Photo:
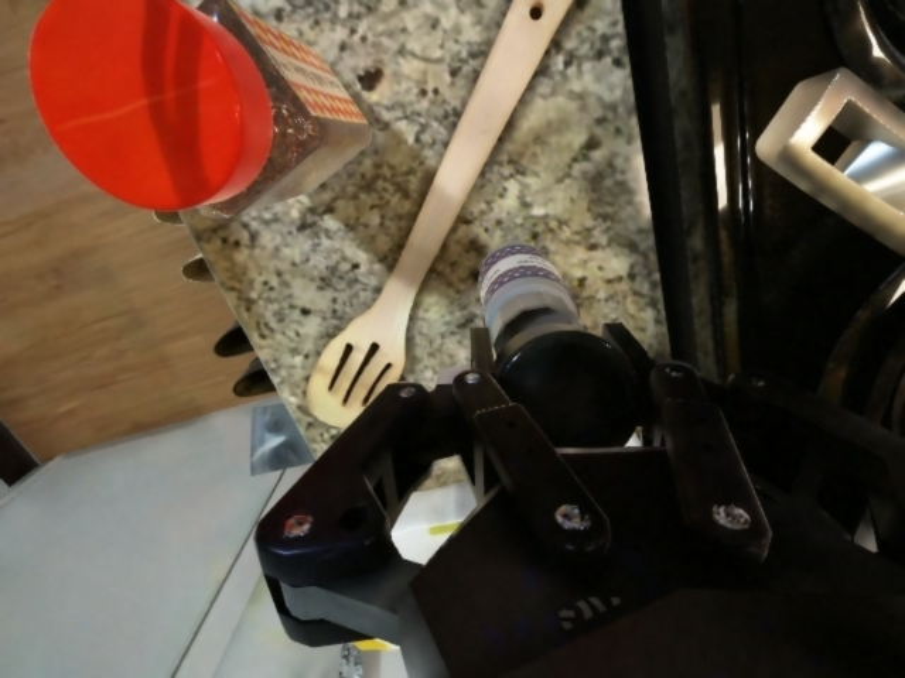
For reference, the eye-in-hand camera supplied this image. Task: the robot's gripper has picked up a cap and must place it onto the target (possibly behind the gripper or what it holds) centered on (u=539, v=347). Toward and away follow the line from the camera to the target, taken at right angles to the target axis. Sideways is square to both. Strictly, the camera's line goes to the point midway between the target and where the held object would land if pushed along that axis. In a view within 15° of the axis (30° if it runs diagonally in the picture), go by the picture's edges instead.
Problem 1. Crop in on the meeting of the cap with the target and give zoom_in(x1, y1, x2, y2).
zoom_in(450, 210, 730, 490)
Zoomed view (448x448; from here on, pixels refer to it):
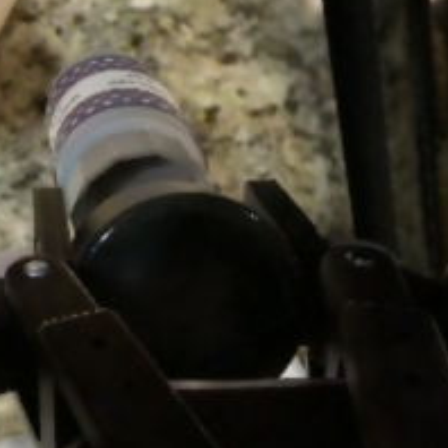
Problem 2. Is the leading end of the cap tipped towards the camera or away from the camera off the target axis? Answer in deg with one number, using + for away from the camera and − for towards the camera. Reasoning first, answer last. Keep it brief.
Leading end at [165, 281]
20 mm back along its center line: [186, 309]
If it were straight, that would be at [184, 335]
The difference has a component of 21.4 px towards the camera
At about 4.38 px/mm, that's 21.4 / 4.38 = 4.9 mm
Its rear end leans asin(4.9 / 20) = 14° that way, so its leading end points away from the camera
Answer: 14
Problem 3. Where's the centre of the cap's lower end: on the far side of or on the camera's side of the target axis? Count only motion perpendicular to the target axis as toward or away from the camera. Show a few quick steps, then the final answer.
Leading end at [165, 281], target at [144, 219]
Gap along the axis ≈ 36.4 mm
Pushed straight on, it lands at [139, 211]
Its miss has a component of 9.2 px towards the camera
Scale that way ≈ 3.38 px/mm
Offset = 9.2 / 3.38 = 2.7 mm
Answer: Camera's side
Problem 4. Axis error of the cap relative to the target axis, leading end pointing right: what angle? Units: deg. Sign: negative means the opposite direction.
-6
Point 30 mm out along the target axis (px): [165, 276]
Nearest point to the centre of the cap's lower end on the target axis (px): [170, 291]
